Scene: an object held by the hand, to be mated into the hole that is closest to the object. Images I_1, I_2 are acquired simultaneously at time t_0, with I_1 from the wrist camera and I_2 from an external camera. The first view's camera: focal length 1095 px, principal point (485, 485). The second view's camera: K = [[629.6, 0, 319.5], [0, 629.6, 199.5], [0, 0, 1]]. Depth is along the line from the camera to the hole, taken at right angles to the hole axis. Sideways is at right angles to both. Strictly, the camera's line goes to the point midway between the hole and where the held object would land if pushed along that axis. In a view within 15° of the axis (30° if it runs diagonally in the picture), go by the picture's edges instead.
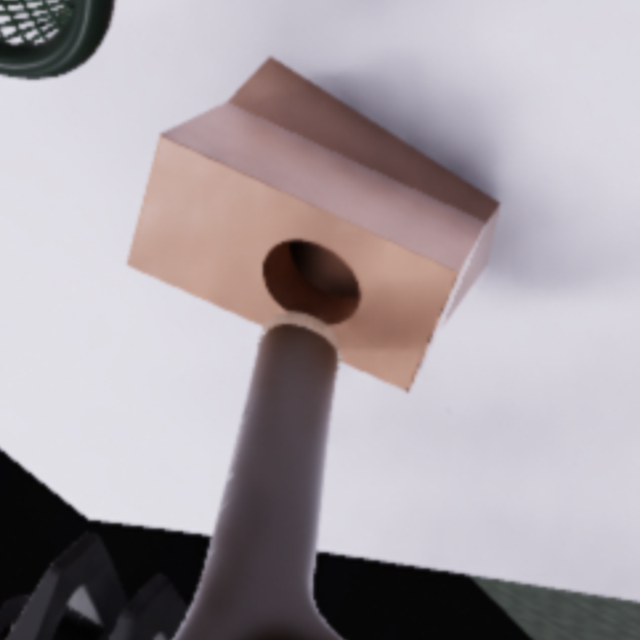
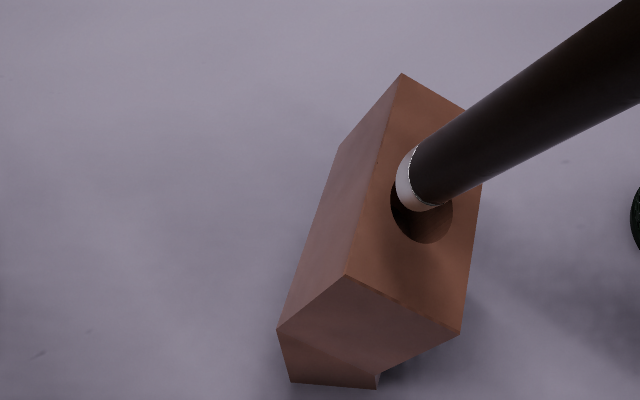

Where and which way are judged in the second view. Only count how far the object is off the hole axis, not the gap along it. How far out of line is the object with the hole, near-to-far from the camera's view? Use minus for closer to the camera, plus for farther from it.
-7.6 mm

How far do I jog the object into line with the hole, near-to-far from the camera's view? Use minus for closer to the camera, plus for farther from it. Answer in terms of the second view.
+7.6 mm

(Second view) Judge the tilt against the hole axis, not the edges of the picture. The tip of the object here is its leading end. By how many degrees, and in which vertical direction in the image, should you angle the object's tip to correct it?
5.9° down

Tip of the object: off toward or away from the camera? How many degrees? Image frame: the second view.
Away, 11.1°

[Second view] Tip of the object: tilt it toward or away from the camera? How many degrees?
Toward, 11.1°

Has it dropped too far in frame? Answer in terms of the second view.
No
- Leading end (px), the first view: (302, 336)
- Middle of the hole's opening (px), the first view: (311, 283)
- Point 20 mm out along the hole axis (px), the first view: (286, 310)
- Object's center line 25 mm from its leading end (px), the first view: (293, 386)
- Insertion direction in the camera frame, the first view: [0.14, -0.47, 0.87]
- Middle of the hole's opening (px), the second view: (422, 204)
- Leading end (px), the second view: (417, 181)
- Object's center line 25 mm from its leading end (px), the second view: (472, 147)
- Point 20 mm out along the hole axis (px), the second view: (465, 169)
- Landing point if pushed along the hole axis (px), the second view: (393, 202)
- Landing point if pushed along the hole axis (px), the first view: (316, 320)

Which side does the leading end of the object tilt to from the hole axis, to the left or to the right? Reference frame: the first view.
Left
